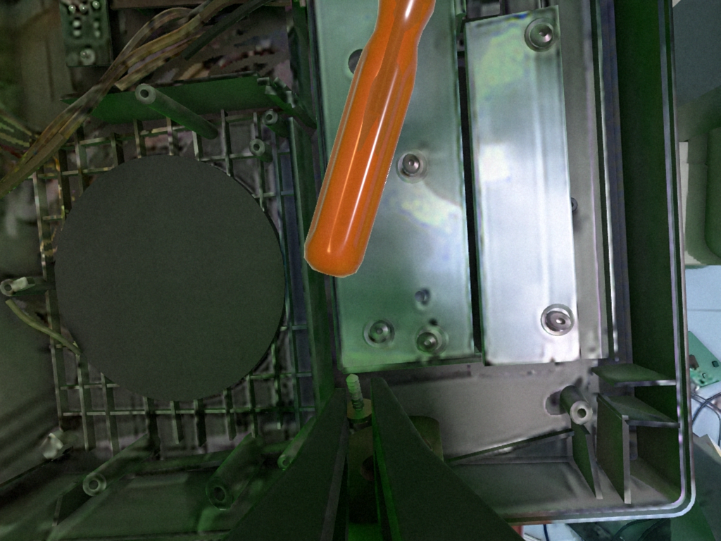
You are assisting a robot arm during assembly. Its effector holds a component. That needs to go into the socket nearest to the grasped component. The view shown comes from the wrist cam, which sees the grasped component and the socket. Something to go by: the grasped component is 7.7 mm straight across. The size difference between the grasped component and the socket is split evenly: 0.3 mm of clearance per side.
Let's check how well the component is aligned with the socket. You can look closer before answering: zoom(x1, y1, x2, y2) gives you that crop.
zoom(270, 360, 430, 520)
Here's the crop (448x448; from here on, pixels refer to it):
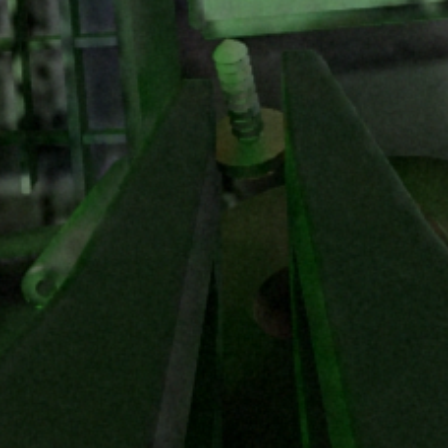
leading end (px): (255, 159)
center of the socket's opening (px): (297, 299)
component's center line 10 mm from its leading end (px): (233, 67)
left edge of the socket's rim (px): (254, 317)
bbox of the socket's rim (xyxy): [252, 262, 342, 338]
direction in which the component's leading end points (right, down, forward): [0.19, 0.91, 0.36]
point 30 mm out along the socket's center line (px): (202, 35)
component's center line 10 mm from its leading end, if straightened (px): (223, 71)
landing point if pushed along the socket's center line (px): (293, 265)
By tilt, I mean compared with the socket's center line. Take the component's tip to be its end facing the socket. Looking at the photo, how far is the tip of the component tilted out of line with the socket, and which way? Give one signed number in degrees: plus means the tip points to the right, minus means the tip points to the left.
-5°
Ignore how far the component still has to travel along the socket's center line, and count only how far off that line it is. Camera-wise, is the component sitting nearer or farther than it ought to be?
farther
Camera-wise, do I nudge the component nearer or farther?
nearer
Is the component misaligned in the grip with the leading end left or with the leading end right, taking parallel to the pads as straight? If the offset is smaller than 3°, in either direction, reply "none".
right
